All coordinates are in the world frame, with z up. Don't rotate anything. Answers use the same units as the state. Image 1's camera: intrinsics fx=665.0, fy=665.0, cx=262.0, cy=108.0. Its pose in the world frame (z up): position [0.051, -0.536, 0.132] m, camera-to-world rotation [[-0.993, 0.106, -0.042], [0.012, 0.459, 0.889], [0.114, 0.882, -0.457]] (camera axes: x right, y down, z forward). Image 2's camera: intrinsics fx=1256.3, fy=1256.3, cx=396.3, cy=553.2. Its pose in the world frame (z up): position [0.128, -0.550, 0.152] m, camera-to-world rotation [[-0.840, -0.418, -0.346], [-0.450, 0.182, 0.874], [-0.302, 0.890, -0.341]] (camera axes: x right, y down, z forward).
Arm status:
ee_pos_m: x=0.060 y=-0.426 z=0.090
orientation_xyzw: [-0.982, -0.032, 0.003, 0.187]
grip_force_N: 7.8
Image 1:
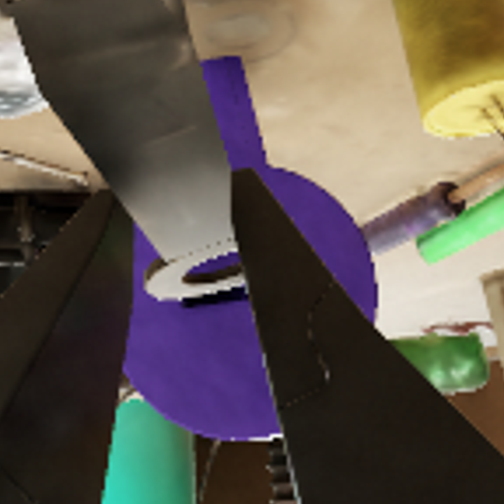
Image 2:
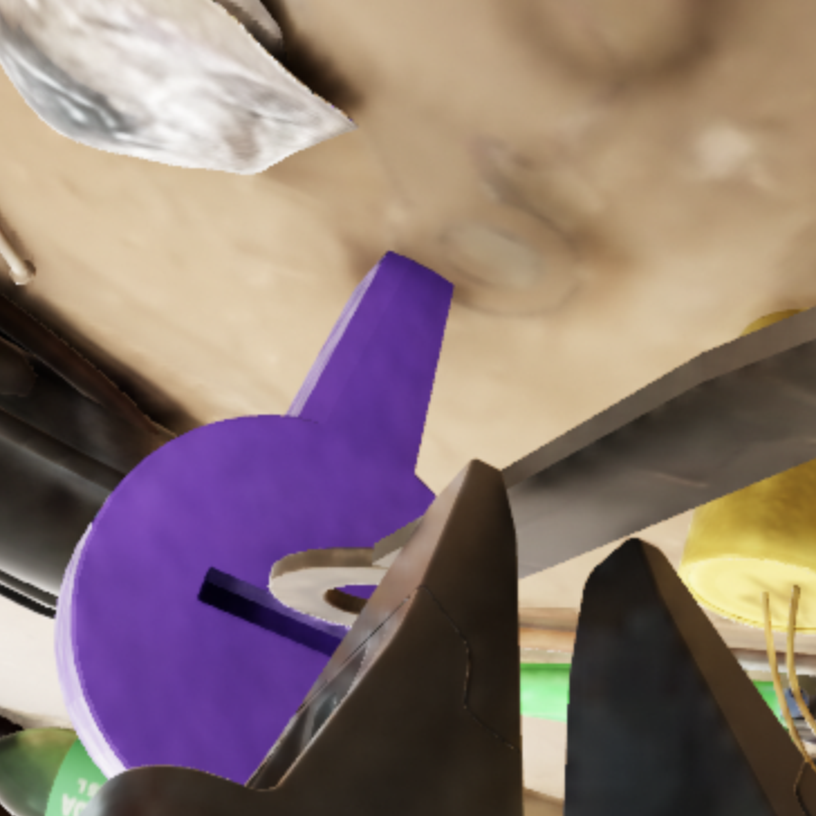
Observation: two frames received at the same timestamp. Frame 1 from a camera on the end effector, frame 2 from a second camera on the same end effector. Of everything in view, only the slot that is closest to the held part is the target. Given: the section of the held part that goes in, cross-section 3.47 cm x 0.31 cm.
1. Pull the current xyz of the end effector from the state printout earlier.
x=0.060 y=-0.426 z=0.090
